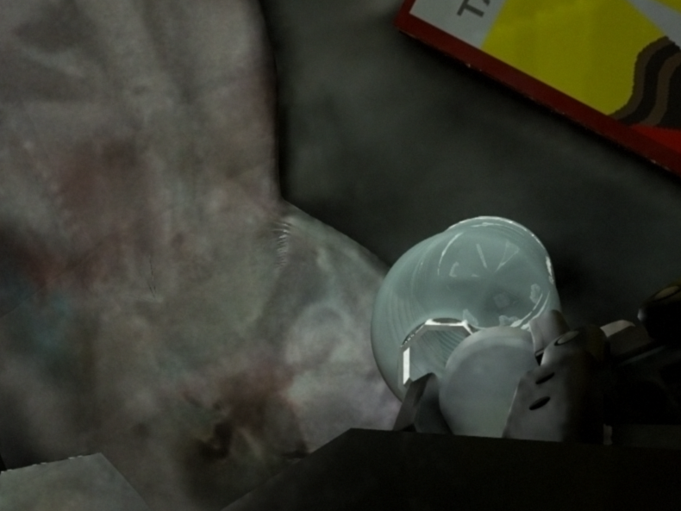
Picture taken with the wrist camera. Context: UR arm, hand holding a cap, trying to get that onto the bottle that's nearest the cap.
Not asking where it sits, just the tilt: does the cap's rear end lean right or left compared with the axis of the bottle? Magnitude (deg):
right, 2°
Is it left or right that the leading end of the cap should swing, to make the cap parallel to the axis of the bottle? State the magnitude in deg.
right, 2°
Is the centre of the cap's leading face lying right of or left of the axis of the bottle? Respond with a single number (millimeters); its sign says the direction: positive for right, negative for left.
15
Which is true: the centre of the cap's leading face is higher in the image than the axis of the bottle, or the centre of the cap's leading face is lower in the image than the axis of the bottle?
lower
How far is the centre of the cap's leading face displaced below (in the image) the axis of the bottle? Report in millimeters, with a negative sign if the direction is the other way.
2
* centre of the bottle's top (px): (443, 370)
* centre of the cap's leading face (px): (504, 385)
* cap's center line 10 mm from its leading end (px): (503, 399)
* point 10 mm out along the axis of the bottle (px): (438, 381)
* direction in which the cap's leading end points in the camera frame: [0.12, -0.09, 0.99]
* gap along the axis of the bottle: 4 mm
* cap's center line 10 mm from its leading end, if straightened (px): (502, 397)
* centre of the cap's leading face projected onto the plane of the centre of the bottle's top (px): (504, 381)
